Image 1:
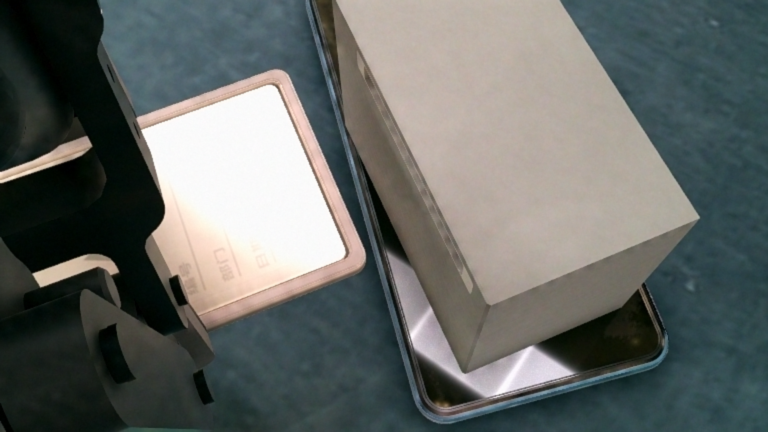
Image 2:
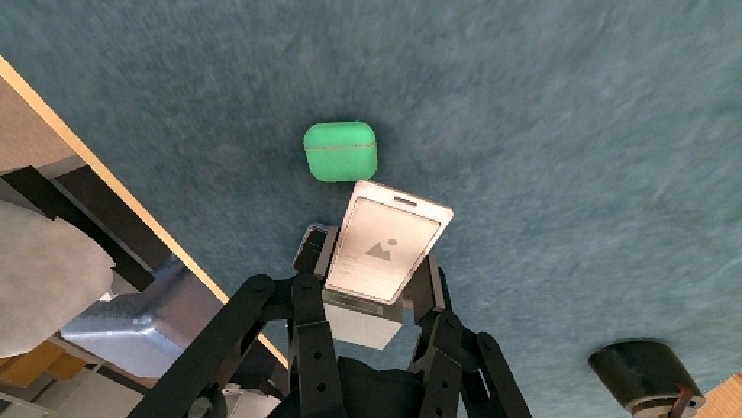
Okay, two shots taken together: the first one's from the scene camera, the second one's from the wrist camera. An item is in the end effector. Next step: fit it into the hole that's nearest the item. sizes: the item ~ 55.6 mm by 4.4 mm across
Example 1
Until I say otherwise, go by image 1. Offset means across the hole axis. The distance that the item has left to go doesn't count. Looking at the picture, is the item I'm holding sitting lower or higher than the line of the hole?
higher
